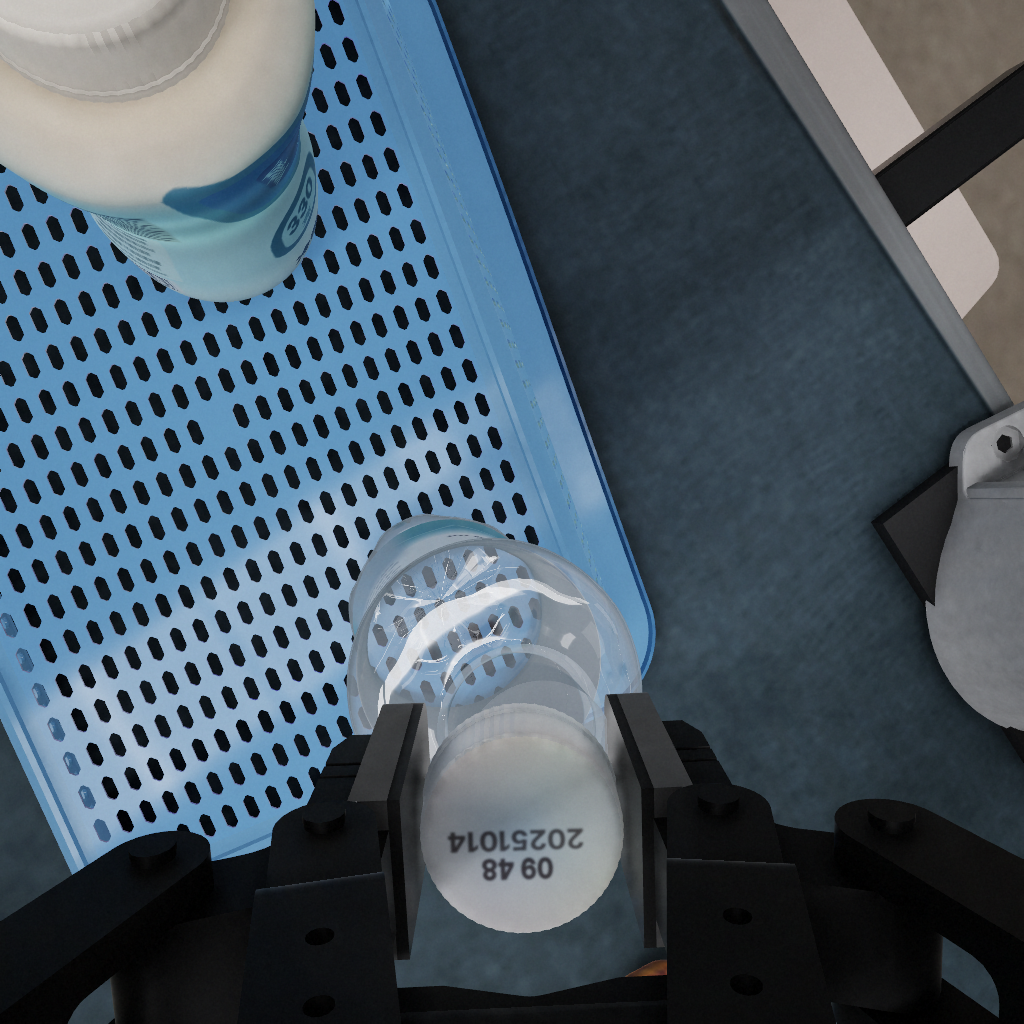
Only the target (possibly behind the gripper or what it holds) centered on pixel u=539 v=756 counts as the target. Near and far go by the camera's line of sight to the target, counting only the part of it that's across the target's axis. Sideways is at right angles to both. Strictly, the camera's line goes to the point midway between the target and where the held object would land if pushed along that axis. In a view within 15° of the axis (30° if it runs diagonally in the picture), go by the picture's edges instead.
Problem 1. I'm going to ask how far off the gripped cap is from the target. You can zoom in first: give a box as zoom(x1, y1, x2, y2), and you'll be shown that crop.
zoom(280, 560, 690, 970)
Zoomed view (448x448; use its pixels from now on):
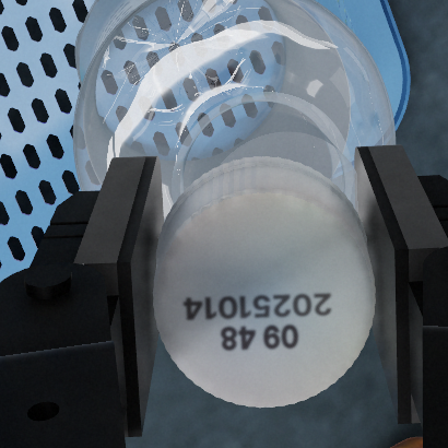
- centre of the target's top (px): [284, 215]
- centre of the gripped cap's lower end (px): [262, 261]
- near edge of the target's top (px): [243, 143]
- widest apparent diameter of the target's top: 172 px
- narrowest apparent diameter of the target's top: 160 px
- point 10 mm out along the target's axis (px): [298, 238]
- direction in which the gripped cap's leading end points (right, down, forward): [0.00, -0.04, 1.00]
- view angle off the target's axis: 22°
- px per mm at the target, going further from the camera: 6.5
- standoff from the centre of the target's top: 4.0 mm
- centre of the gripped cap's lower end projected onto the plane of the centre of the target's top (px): [257, 251]
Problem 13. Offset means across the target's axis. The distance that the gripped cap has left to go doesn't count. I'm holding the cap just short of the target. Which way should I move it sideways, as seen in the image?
Right.
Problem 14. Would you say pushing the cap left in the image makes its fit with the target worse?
Yes
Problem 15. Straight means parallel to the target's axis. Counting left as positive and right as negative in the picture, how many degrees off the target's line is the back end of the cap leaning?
8°
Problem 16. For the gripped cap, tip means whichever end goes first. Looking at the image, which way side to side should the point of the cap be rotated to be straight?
Left
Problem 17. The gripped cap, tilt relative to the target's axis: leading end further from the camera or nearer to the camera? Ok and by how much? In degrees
further, 6°
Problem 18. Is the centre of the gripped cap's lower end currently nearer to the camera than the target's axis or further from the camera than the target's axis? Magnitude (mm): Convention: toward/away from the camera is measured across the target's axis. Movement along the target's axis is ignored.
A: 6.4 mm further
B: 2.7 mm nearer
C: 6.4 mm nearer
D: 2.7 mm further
D
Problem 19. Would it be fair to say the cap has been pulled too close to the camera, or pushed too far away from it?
pushed
